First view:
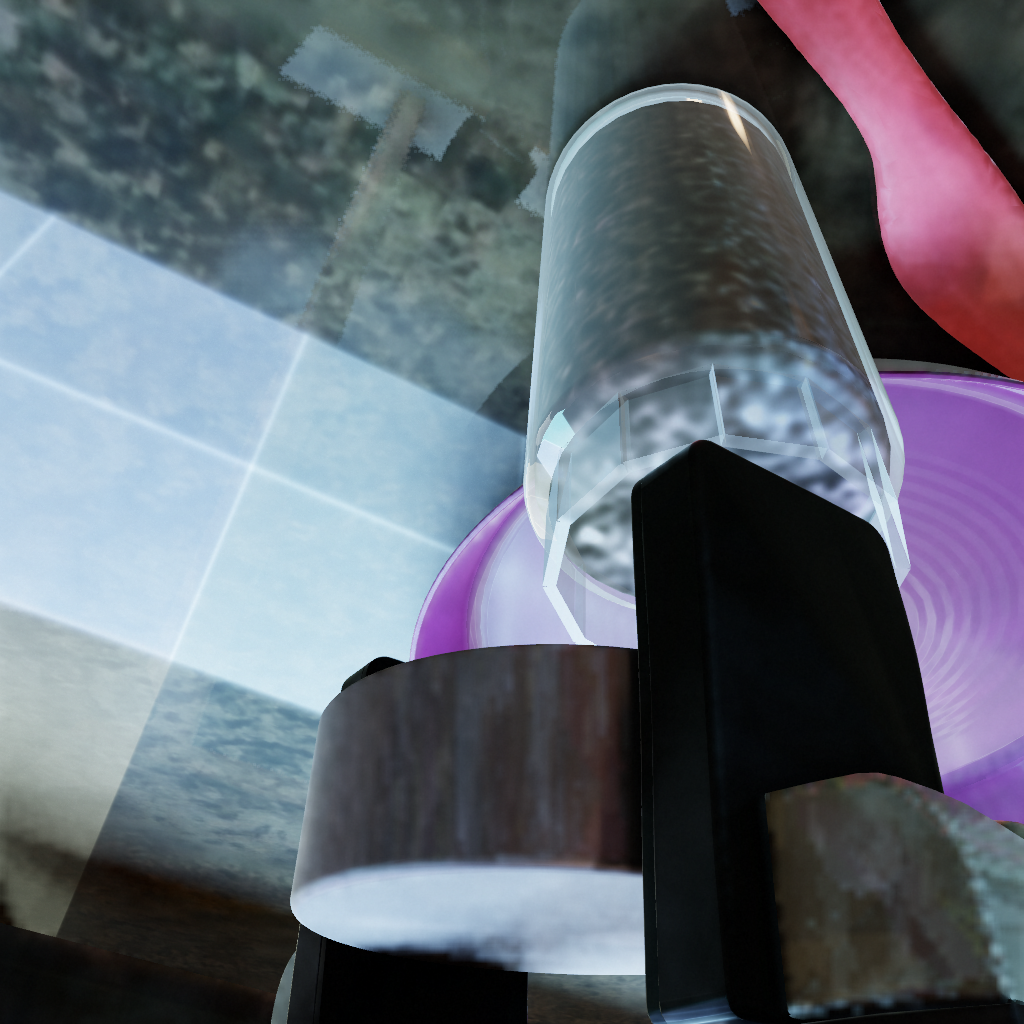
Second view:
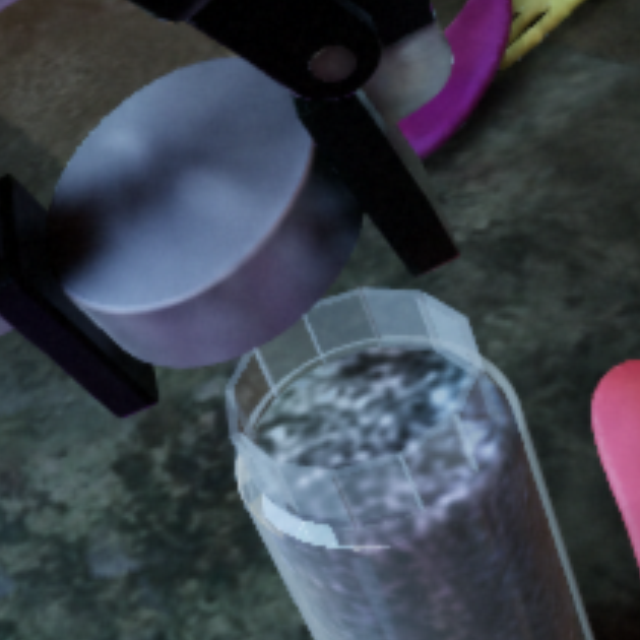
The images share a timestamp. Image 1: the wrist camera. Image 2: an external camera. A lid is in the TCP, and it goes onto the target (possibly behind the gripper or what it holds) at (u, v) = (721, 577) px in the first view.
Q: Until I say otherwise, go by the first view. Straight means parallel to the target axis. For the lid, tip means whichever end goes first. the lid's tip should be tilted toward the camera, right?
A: no
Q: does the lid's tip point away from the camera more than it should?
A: no
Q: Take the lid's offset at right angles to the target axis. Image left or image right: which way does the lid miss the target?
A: Image left
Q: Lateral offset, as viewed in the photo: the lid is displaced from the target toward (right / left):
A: Left
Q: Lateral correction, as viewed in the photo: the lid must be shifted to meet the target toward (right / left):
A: Right
